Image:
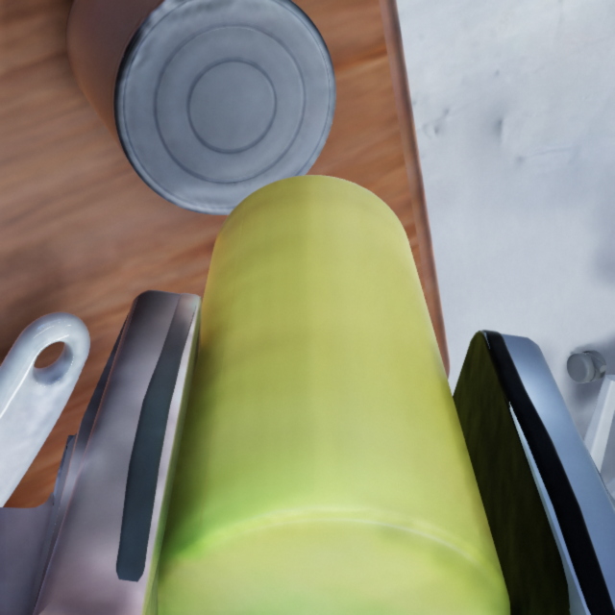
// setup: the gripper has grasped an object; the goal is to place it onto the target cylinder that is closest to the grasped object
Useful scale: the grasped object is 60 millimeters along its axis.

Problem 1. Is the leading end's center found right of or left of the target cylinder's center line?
left
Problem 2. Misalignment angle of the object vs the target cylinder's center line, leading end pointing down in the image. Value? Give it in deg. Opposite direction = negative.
-1
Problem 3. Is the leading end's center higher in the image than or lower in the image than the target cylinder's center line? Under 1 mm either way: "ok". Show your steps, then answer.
Leading end at [311, 265], target cylinder at [232, 107]
Gap along the axis ≈ 40.7 mm
Pushed straight on, it lands at [226, 176]
Its miss has a component of 67.2 px down in the image
Scale that way ≈ 5.14 px/mm
Offset = 67.2 / 5.14 = 13.1 mm
=> lower
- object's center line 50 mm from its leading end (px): [321, 535]
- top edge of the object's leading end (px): [312, 172]
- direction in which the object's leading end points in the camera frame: [-0.01, -0.54, 0.84]
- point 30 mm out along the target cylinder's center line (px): [295, 157]
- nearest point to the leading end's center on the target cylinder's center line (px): [325, 181]
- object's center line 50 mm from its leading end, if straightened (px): [525, 490]
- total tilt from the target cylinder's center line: 23 degrees
